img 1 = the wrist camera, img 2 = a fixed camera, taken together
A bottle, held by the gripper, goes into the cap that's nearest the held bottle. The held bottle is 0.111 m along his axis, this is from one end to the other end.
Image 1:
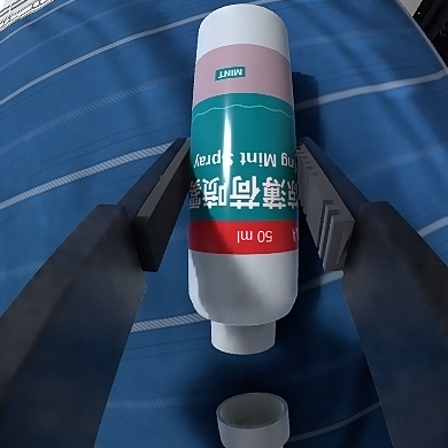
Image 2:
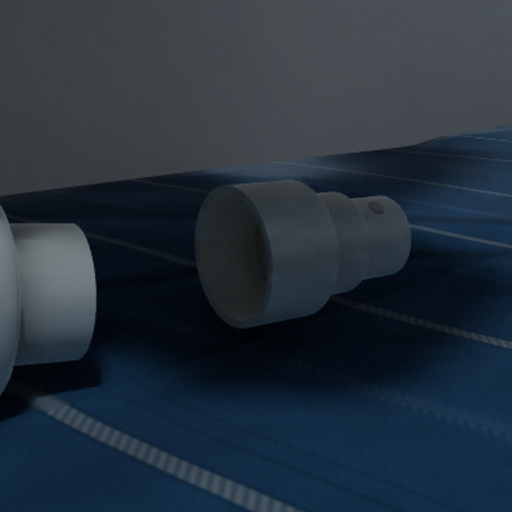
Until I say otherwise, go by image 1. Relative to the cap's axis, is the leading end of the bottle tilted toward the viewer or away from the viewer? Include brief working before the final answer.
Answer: If it were straight, the bottle would be seen about 70° from end-on
It's seen about 65° from end-on
Its tail end leans 70 - 65 = 5° toward the viewer, so its leading end points away from the viewer
So: Away

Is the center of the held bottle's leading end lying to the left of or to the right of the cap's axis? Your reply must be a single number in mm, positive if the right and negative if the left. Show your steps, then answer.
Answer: Leading end at (243, 340), cap at (251, 409)
Gap along the axis ≈ 27.5 mm
Pushed straight in, it lands at (250, 406)
Its miss has a component of 0.7 px to the left
Scale that way ≈ 2.91 px/mm
Offset = 0.7 / 2.91 = 0.2 mm
So: -0.2

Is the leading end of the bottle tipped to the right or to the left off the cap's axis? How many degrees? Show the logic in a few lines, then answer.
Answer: Leading end at (243, 340)
50 mm back along its center line: (243, 189)
If it were straight, that would be at (228, 192)
The difference has a component of 14.9 px to the right
At about 3.1 px/mm, that's 14.9 / 3.1 = 4.8 mm
Its tail end leans asin(4.8 / 50) = 6° that way, so its leading end points to the left
So: 6° left

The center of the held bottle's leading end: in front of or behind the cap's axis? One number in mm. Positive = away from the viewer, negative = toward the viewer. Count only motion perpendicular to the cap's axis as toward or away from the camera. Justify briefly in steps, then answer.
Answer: Image 1: leading end at (243, 340), cap at (251, 409)
Image 2: leading end at (72, 291), cap at (231, 257)
Let g be the gap along the axis, d the offset away from image 1's camera, and s the offset to the right in image 1
s ≈ -0.2 mm
In image 1 it looks 23.6 mm out along the axis: 0.82 g + 0.57 d = 23.6
In image 2 it looks 1.8 mm across the axis (down is positive): 0.98 d - 0.22 s = 1.8
Solving: g = 27.5 mm, d = 1.8 mm
So: 1.8
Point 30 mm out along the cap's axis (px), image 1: (243, 335)
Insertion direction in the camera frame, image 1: [0.10, 0.96, -0.25]
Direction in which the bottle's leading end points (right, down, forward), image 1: [0.00, 0.99, -0.17]
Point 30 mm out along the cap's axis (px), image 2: (54, 282)
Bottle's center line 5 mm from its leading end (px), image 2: (37, 293)
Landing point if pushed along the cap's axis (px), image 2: (232, 267)
